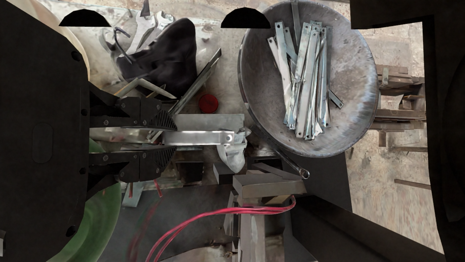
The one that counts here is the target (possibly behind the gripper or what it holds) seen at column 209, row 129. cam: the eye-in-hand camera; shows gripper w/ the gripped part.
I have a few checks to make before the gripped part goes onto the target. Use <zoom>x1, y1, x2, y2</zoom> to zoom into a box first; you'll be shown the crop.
<zoom>50, 30, 250, 230</zoom>
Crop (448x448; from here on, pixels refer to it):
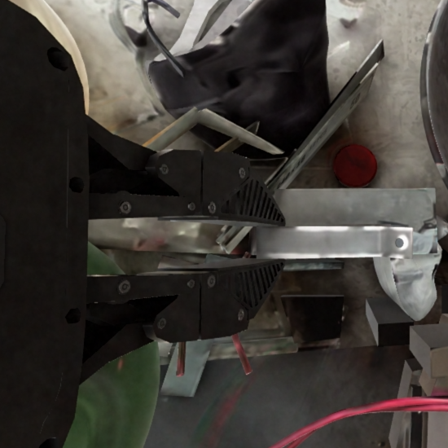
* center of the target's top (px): (357, 222)
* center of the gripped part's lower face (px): (329, 236)
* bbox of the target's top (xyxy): [271, 187, 438, 260]
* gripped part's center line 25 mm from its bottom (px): (334, 238)
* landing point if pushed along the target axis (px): (330, 237)
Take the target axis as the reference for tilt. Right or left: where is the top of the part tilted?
right
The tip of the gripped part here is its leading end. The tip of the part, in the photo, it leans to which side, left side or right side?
left
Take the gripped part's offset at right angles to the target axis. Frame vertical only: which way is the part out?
Toward the bottom
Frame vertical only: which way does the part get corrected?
Toward the top
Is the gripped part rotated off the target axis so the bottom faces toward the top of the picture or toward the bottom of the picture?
up
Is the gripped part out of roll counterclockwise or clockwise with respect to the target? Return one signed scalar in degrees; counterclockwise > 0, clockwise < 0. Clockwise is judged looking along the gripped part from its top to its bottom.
-1
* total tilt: 12 degrees
